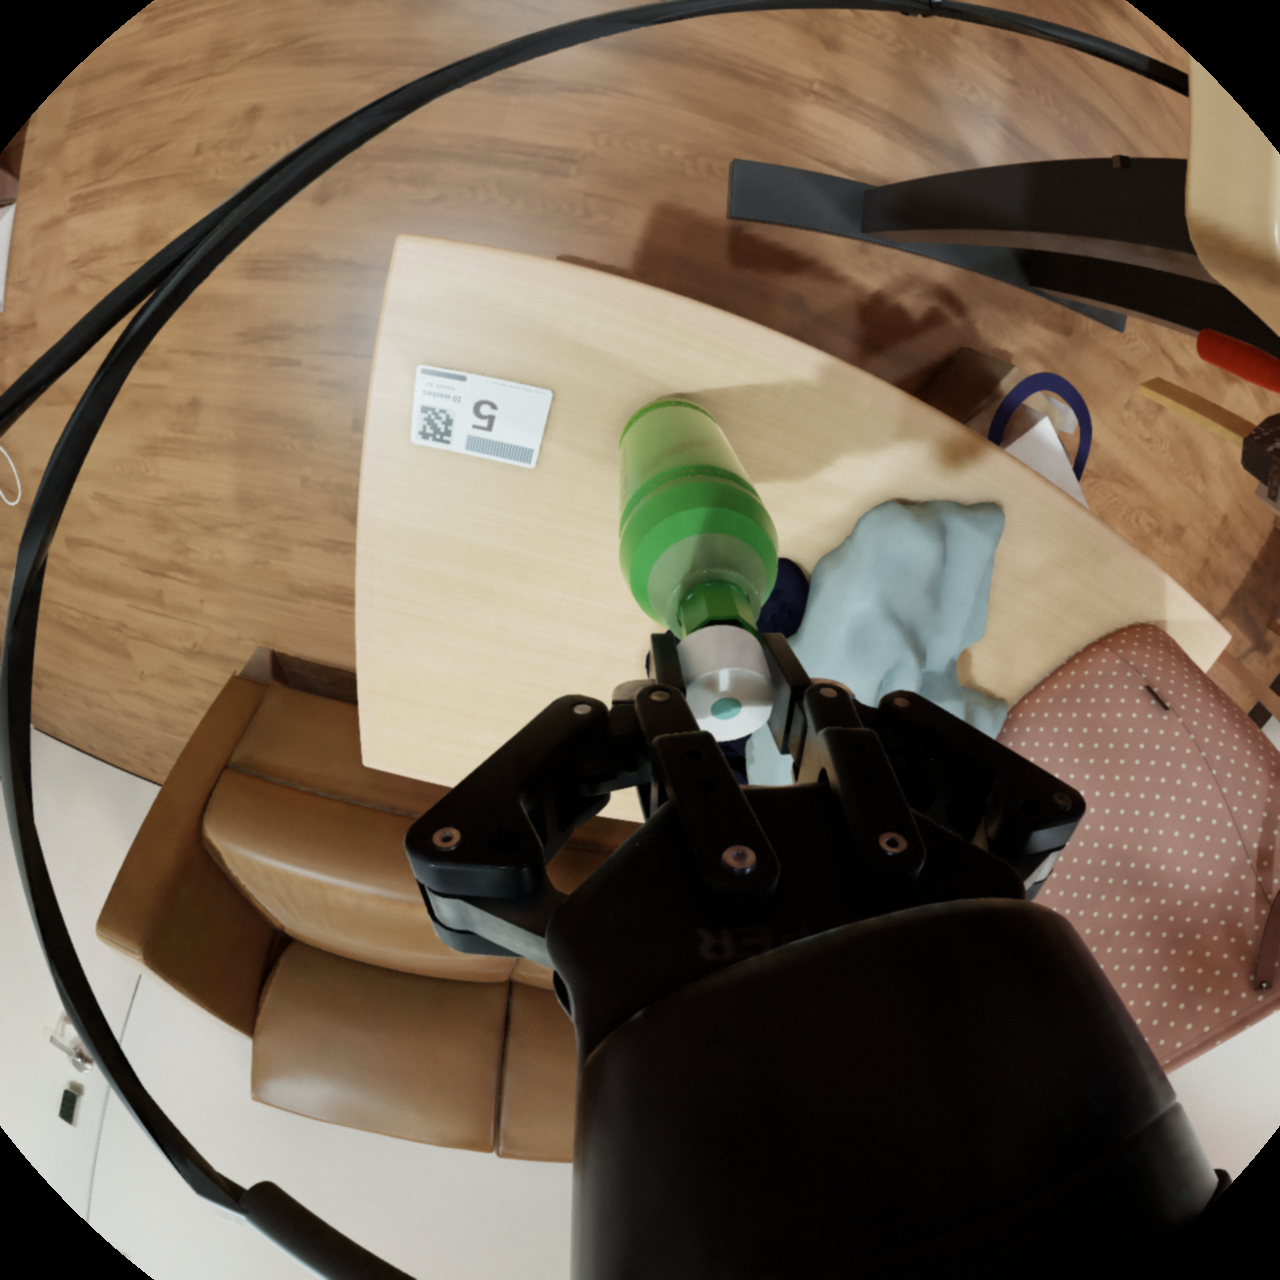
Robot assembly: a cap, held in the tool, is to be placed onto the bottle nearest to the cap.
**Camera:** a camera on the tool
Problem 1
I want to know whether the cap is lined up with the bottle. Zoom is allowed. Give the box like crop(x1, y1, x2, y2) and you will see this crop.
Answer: crop(650, 610, 790, 750)
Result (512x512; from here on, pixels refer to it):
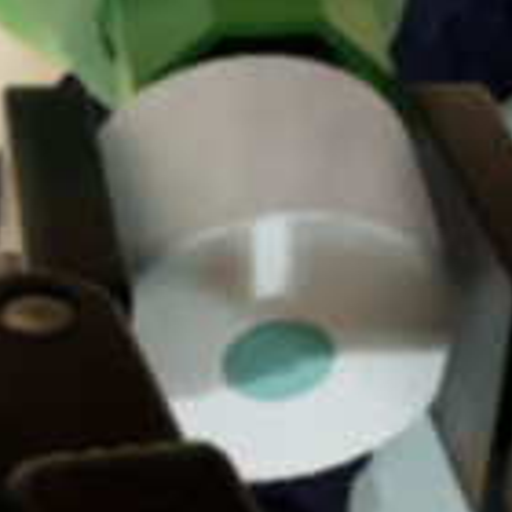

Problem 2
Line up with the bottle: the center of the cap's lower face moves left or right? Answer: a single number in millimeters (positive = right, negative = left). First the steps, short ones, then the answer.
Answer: Leading end at (243, 189), bottle at (262, 128)
Gap along the axis ≈ 5.5 mm
Pushed straight on, it lands at (234, 149)
Its miss has a component of 32.2 px left
Scale that way ≈ 11.39 px/mm
Offset = 32.2 / 11.39 = 2.8 mm
Answer: +2.8

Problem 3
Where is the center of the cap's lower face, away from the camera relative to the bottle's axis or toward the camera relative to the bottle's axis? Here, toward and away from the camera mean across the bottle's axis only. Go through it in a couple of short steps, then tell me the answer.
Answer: Leading end at (243, 189), bottle at (262, 128)
Gap along the axis ≈ 5.5 mm
Pushed straight on, it lands at (234, 149)
Its miss has a component of 14.1 px away from the camera
Scale that way ≈ 8.74 px/mm
Offset = 14.1 / 8.74 = 1.6 mm
Answer: Away
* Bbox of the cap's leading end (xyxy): [69, 50, 413, 313]
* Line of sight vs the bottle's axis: 40 deg
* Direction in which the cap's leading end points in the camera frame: [-0.04, -0.62, 0.78]
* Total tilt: 1 deg
